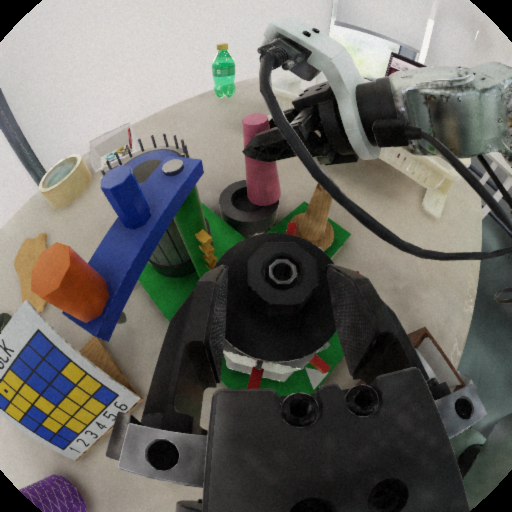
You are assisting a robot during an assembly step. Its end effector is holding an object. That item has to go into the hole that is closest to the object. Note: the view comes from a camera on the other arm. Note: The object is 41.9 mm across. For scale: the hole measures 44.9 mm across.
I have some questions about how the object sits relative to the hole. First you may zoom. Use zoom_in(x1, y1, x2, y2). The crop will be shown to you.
zoom_in(190, 80, 360, 250)
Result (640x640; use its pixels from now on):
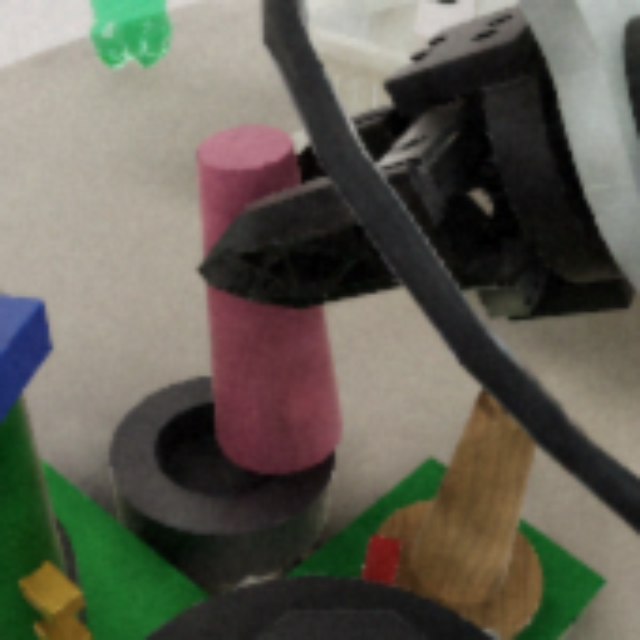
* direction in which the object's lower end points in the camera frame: [0.11, 0.46, 0.88]
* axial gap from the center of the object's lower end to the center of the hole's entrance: 7 mm
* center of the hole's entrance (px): [221, 446]
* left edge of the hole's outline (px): [154, 446]
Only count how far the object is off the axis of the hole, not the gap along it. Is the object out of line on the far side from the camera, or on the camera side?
On the far side from the camera, 3 mm.
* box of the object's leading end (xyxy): [216, 382, 343, 474]
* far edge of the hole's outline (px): [224, 401]
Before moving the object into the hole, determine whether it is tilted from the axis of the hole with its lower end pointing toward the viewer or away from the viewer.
away
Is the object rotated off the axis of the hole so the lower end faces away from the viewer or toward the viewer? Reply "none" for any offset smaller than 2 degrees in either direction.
away
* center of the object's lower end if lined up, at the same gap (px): [221, 431]
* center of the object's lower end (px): [279, 426]
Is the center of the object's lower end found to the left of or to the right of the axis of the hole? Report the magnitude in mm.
right, 19 mm
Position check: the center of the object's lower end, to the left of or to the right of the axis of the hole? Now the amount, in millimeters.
right, 19 mm
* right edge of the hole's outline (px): [289, 447]
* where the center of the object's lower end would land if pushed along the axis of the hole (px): [278, 441]
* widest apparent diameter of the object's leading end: 127 px
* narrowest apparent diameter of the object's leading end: 91 px
